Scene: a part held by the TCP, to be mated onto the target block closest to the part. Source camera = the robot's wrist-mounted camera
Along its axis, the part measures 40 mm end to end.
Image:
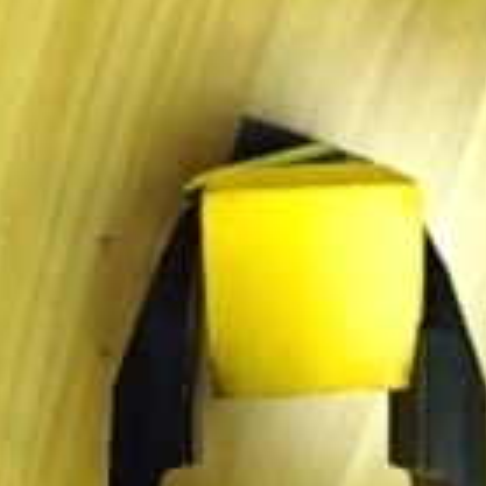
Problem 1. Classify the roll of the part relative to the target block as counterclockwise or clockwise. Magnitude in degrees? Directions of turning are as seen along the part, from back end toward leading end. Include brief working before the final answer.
Across its leading end, its midline runs from (220, 251) to (382, 244)
Matched to the target block, that would run from (223, 268) to (379, 226)
So it's rolled about 13° clockwise
=> 13° clockwise
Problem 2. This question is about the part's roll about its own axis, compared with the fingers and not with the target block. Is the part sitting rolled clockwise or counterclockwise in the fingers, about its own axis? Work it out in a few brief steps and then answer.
Across its leading end, its midline runs from (220, 251) to (382, 244)
Square in the fingers, that would run from (220, 242) to (381, 252)
So it's rolled about 6° counterclockwise
=> counterclockwise
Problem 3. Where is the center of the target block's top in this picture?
(283, 250)
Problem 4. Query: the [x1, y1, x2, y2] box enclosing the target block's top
[179, 146, 384, 348]
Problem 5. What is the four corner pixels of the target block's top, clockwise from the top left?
(179, 190), (344, 146), (384, 305), (225, 348)
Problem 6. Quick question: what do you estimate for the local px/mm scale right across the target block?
4.3
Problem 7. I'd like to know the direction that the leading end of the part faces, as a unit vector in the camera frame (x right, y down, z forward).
[-0.04, -0.07, 1.00]
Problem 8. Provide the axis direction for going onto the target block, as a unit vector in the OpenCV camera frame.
[-0.04, -0.06, 1.00]
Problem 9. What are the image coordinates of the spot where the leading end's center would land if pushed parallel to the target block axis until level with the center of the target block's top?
(301, 247)
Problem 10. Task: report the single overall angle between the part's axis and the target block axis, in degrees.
1
